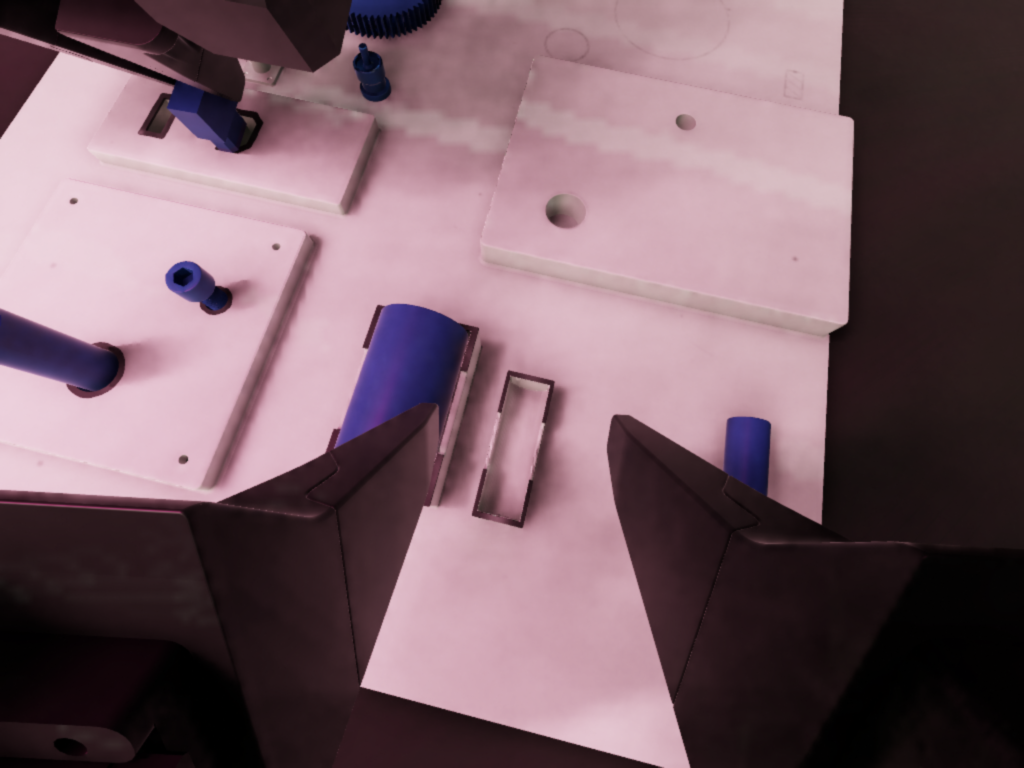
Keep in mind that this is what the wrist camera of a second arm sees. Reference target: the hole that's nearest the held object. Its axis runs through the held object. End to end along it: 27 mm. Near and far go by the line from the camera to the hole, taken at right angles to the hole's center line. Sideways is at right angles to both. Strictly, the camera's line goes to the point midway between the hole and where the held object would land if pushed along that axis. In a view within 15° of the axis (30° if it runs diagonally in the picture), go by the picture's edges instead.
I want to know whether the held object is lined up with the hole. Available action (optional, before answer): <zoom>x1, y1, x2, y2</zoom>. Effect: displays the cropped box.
<zoom>170, 60, 320, 210</zoom>
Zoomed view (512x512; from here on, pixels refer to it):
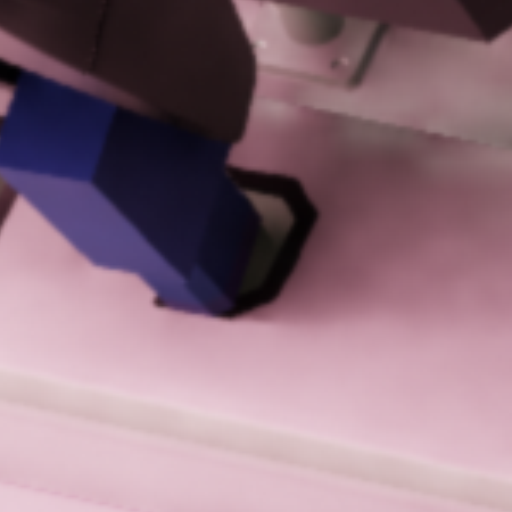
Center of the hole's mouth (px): (242, 244)
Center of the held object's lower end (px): (219, 257)
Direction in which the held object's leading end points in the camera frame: [0.02, 0.15, 0.99]
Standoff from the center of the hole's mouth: 2.1 mm
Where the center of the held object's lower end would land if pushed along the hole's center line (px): (228, 270)

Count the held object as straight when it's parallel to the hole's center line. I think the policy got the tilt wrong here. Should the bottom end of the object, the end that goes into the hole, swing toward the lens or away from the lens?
toward

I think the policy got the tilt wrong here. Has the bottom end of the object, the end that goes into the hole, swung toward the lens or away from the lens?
away

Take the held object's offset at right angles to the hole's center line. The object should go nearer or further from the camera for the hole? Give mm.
Further, 2.8 mm.

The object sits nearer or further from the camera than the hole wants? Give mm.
Nearer, 2.8 mm.

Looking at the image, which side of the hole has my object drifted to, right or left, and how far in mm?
Left, 3.4 mm

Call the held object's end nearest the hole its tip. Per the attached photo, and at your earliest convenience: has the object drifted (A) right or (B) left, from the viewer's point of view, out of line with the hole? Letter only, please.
B

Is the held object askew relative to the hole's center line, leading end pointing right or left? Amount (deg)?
Right, 6°

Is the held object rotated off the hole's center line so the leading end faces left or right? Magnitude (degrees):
Right, 6°
